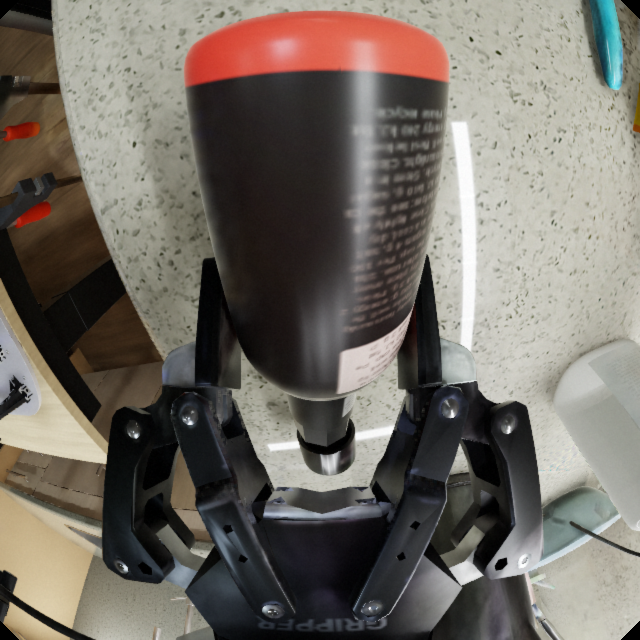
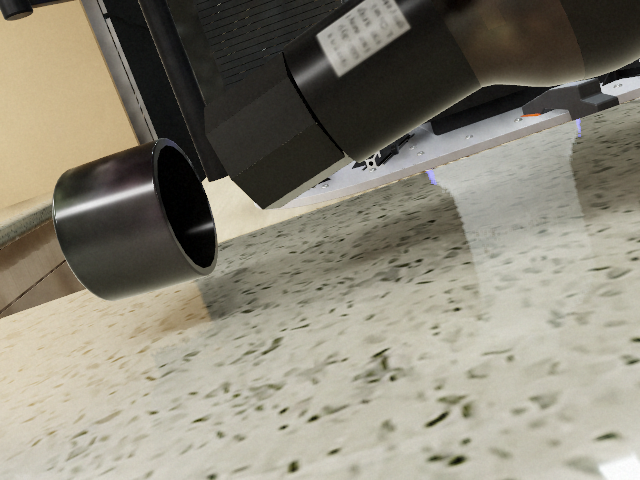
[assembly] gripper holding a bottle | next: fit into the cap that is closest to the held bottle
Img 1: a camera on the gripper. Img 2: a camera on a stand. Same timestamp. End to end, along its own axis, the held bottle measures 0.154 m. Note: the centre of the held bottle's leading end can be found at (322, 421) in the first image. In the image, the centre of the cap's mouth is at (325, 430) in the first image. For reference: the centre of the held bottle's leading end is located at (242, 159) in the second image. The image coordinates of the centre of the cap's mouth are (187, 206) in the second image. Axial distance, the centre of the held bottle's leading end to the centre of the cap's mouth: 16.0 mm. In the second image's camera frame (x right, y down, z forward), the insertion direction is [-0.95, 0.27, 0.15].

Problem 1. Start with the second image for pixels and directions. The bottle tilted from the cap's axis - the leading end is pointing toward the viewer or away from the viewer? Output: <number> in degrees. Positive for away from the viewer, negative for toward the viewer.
6
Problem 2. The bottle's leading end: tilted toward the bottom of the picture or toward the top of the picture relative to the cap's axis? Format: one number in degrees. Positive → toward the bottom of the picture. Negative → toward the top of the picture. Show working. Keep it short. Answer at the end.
Leading end at (242, 159)
50 mm back along its center line: (434, 29)
If it were straight, that would be at (459, 91)
The difference has a component of 65.2 px toward the top of the picture
At about 4.85 px/mm, that's 65.2 / 4.85 = 13.4 mm
Its tail end leans asin(13.4 / 50) = 16° that way, so its leading end points toward the bottom of the picture
=> 16
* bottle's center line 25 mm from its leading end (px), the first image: (321, 398)
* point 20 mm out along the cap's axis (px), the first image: (322, 406)
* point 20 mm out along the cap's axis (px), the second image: (268, 182)
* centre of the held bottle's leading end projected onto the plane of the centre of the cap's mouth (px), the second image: (178, 179)
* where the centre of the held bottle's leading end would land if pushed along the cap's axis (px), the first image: (324, 439)
